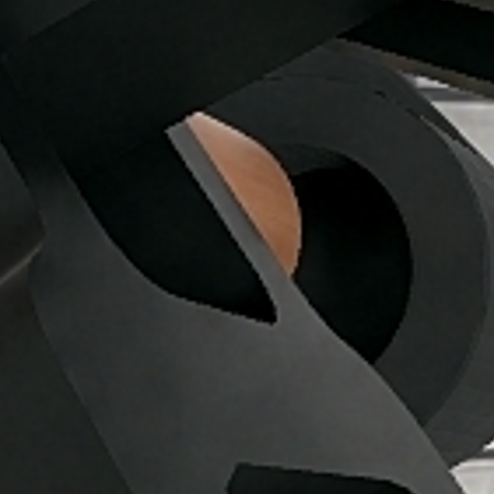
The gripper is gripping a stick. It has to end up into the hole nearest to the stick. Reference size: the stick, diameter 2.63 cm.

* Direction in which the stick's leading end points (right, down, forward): [0.52, 0.24, 0.82]
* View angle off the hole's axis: 23°
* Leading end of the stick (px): (202, 237)
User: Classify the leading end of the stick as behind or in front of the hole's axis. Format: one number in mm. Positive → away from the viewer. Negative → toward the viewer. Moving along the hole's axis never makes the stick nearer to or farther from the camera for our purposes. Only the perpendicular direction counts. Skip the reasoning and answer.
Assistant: 8.0
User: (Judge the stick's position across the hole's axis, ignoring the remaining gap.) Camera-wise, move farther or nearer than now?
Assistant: Nearer
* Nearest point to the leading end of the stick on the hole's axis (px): (260, 260)
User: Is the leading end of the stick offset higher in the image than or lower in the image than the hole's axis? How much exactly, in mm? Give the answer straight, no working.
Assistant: Higher, 0.2 mm
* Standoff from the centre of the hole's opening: 8.1 mm
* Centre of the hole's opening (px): (286, 269)
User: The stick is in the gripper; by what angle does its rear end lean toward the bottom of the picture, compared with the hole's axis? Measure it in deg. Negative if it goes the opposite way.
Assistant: 0
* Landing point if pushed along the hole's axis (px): (229, 247)
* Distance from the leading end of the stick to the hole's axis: 8.0 mm
